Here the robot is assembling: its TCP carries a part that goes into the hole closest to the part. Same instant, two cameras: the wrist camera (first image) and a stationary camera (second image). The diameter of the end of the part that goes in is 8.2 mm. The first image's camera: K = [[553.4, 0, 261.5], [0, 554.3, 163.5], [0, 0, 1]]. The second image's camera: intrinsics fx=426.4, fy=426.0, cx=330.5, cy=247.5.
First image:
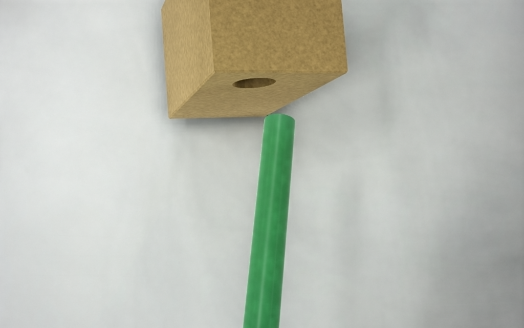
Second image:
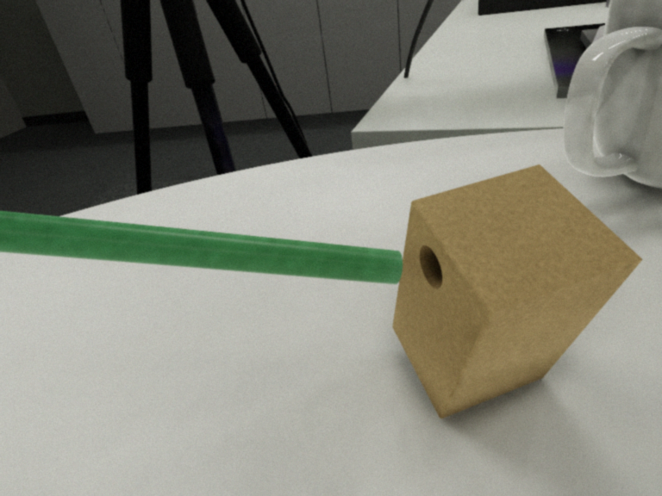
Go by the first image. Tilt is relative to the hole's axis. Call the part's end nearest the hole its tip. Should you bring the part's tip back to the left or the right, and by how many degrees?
The left, 10°

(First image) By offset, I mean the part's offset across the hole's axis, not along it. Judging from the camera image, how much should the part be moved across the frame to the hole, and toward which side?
6.0 mm toward the left

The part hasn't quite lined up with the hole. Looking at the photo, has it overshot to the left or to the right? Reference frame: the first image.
It has overshot to the right.

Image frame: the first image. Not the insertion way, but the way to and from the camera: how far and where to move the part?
7.5 mm farther from the camera

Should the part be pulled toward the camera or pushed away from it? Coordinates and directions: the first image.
pushed

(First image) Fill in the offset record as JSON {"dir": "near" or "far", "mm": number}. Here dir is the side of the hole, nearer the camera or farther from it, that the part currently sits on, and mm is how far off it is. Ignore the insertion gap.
{"dir": "near", "mm": 7.5}

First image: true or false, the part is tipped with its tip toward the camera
false
